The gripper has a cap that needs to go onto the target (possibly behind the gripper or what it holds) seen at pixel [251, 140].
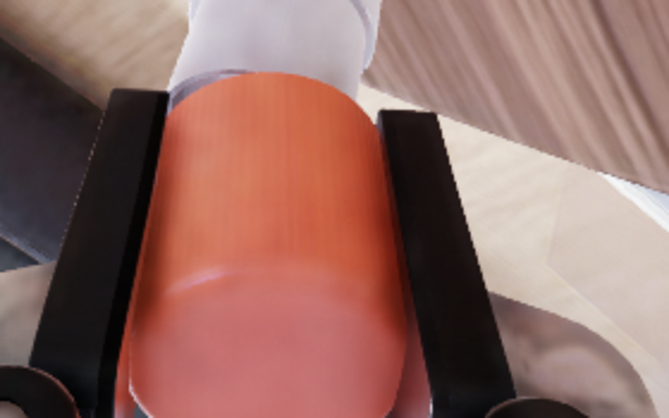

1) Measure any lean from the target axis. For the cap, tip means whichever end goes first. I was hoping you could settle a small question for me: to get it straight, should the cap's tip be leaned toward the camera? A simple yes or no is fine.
Yes
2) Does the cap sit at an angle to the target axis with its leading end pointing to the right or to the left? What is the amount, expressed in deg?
9.7 degrees left
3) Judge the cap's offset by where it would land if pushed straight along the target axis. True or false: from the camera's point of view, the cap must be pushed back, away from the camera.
True
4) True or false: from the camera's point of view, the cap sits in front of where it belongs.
True
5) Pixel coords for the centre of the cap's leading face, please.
(268, 163)
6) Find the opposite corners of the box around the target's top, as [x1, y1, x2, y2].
[157, 69, 347, 203]
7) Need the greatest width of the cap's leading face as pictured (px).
232
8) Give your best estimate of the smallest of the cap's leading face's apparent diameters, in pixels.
175
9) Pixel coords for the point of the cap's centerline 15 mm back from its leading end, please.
(268, 274)
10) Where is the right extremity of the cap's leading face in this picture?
(380, 178)
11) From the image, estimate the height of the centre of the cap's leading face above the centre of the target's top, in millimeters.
5
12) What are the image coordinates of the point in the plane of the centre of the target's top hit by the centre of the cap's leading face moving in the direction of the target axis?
(275, 131)
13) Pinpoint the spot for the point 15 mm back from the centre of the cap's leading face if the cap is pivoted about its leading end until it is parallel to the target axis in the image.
(239, 283)
